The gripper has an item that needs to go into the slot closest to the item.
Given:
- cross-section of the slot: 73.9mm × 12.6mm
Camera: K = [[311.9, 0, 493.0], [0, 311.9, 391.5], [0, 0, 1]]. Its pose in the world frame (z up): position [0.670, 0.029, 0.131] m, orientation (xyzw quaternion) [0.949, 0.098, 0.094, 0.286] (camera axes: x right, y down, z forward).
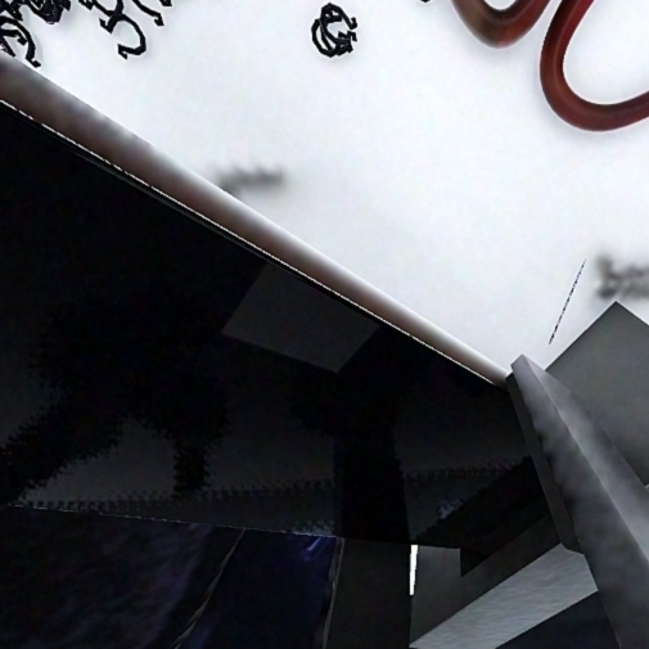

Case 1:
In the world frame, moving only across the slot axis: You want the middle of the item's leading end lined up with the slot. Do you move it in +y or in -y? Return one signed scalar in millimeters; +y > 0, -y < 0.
-5.7
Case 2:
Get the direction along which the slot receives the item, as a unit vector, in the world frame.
[0.89, -0.45, 0.00]
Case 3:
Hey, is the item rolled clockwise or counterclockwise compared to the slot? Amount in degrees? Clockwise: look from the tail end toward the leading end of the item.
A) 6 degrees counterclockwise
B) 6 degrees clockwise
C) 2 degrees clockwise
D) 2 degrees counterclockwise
C
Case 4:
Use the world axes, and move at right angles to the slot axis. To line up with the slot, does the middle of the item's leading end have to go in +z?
Yes
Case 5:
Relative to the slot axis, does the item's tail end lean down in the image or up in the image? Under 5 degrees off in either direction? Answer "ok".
Down
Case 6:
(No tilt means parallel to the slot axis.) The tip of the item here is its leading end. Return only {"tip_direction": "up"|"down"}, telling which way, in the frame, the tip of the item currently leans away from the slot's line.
{"tip_direction": "up"}
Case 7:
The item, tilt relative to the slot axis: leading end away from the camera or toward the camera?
Away
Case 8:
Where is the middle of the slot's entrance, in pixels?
x=520, y=516
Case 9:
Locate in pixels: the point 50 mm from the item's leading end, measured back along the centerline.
x=412, y=460
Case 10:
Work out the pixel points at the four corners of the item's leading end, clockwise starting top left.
x=465, y=520, x=587, y=429, x=603, y=456, x=470, y=547
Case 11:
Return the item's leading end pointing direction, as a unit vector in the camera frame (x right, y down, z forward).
[0.69, 0.38, 0.61]
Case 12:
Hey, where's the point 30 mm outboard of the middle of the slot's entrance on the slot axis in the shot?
x=456, y=488
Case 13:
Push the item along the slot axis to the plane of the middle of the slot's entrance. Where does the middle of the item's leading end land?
x=529, y=495
